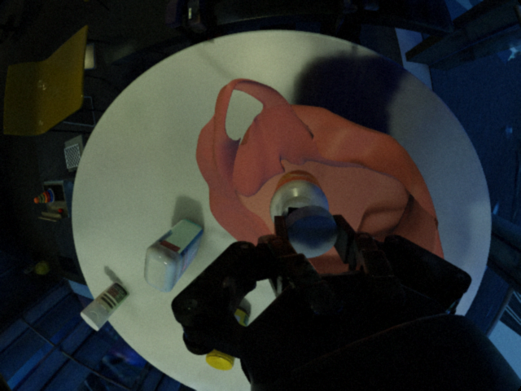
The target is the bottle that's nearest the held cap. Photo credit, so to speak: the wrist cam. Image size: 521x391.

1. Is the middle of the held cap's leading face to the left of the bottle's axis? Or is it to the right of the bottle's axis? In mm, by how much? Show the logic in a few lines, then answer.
Leading end at (308, 228), bottle at (299, 219)
Gap along the axis ≈ 20.7 mm
Pushed straight on, it lands at (307, 217)
Its miss has a component of 7.7 px to the right
Scale that way ≈ 1.2 px/mm
Offset = 7.7 / 1.2 = 6.4 mm
So: right, 6.4 mm

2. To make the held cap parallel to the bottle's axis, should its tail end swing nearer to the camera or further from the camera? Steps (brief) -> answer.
If it were straight, the held cap would be seen about 24° from end-on
It's seen about 39° from end-on
Its tail end leans 39 - 24 = 15° further from the camera, so its leading end points nearer to the camera
So: nearer
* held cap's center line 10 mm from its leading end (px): (311, 236)
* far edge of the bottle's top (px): (301, 236)
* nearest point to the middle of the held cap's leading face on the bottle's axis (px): (300, 230)
